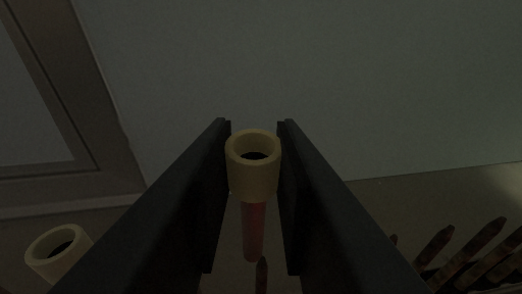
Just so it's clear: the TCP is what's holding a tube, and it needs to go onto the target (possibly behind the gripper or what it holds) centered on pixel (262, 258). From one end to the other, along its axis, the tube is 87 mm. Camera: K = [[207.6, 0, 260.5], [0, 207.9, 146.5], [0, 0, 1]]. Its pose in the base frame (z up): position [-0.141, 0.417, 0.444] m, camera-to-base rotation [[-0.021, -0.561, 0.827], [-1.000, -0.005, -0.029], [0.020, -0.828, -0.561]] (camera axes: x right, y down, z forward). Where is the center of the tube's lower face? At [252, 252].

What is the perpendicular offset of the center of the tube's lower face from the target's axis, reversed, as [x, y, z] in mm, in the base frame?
[3.5, -6.4, 0.0]
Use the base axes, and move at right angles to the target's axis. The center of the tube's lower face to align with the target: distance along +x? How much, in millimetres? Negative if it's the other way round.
+3.5
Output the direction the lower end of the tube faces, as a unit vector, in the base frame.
[0.09, 0.01, -1.00]
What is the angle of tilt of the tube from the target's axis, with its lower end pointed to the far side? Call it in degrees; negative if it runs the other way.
+5.2
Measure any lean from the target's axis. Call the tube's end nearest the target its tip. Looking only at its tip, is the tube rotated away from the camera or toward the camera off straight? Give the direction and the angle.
Away from the camera, 5.2°
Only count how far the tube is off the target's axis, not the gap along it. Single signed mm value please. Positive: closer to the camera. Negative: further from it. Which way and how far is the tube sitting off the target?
3.7
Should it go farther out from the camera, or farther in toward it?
Farther out from the camera, 3.7 mm.
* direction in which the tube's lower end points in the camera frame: [-0.03, 0.77, 0.63]
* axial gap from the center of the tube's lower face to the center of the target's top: 14.1 mm
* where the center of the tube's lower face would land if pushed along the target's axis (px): [252, 264]
